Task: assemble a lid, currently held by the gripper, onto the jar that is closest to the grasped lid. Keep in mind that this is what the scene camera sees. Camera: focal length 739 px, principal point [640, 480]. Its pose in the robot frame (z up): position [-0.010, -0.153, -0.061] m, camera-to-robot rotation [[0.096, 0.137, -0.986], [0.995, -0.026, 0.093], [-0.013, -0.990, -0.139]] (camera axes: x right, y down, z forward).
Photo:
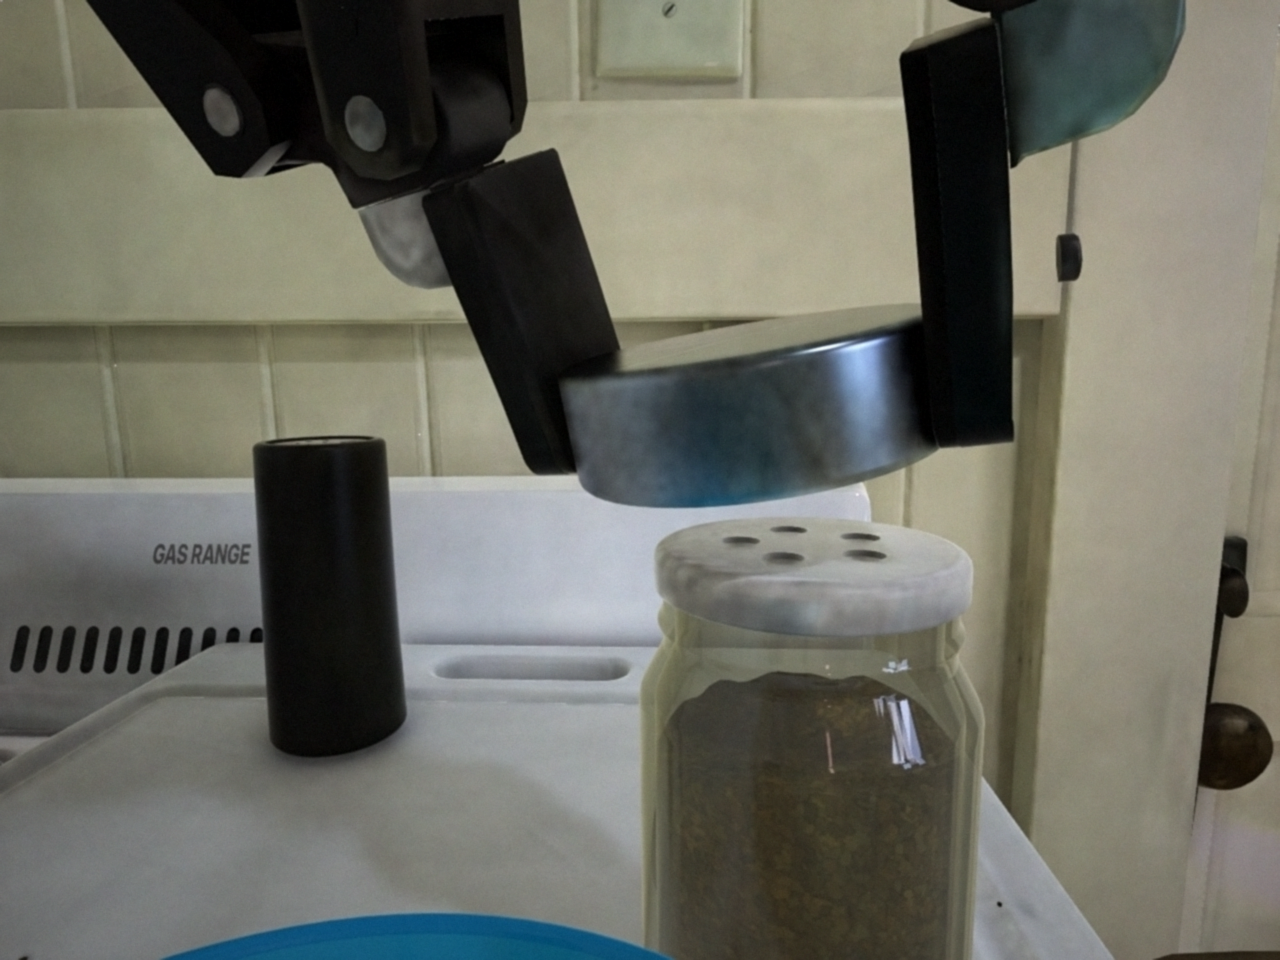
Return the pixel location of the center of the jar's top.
[806, 543]

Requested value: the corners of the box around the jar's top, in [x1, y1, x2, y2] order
[654, 515, 971, 585]

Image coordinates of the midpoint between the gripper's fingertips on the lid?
[762, 442]

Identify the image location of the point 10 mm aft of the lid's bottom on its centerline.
[746, 370]

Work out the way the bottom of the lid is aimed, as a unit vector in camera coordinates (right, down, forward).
[0.18, 0.95, 0.24]

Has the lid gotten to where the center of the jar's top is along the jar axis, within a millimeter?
no

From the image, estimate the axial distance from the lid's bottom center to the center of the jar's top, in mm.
11.9

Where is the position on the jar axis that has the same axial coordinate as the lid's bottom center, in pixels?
[808, 449]

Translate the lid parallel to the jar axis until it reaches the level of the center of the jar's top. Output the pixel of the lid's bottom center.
[757, 545]

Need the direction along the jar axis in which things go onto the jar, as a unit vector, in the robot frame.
[0.00, 0.00, -1.00]

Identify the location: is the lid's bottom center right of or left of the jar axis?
left

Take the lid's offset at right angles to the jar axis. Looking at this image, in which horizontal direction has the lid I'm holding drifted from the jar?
To the left.

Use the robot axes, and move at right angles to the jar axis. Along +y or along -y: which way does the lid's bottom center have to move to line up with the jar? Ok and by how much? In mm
6.3 mm +y

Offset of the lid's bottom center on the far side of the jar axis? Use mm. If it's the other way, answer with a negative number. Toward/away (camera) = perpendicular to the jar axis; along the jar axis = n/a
-1.9

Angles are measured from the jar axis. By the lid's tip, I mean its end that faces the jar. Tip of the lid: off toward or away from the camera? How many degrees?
Away, 8°

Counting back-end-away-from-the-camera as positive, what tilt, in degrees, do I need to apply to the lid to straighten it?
8 degrees

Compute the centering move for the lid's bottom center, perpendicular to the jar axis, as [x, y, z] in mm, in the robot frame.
[-0.1, 6.3, 0.0]

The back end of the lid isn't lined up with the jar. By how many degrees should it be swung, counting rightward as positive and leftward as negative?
+8°

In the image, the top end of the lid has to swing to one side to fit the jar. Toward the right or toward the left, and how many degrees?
Toward the right, 8°
